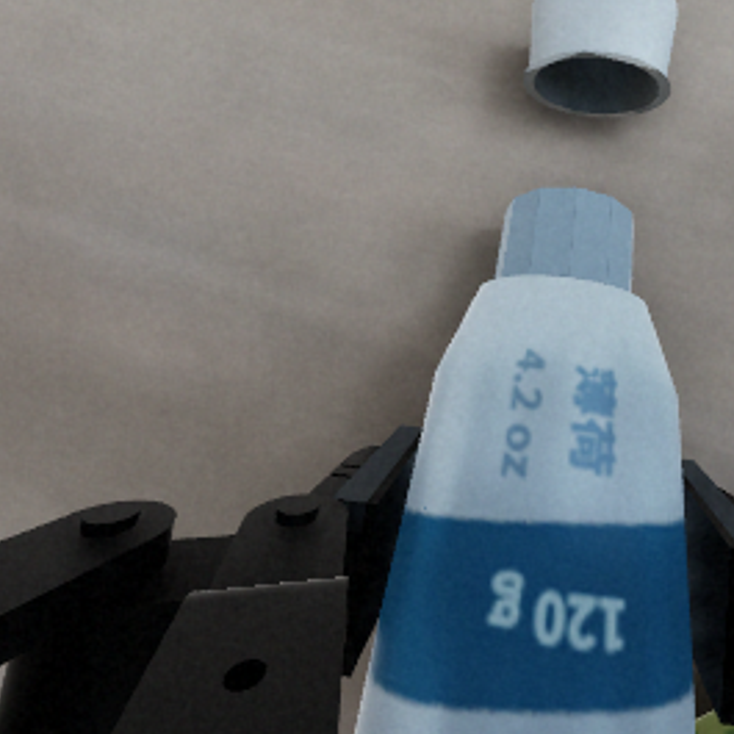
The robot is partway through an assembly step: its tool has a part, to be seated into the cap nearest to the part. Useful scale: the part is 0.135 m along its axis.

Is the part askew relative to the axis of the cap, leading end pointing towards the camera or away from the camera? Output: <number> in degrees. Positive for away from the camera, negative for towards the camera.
19
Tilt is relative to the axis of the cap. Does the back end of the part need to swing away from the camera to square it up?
Yes
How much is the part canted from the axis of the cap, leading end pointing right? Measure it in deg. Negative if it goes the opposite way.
-1
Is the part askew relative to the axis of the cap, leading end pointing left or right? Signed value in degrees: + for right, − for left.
-1
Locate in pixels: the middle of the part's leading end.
[569, 219]
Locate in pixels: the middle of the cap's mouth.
[595, 89]
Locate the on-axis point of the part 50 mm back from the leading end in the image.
[549, 433]
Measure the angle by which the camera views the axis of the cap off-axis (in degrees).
65°
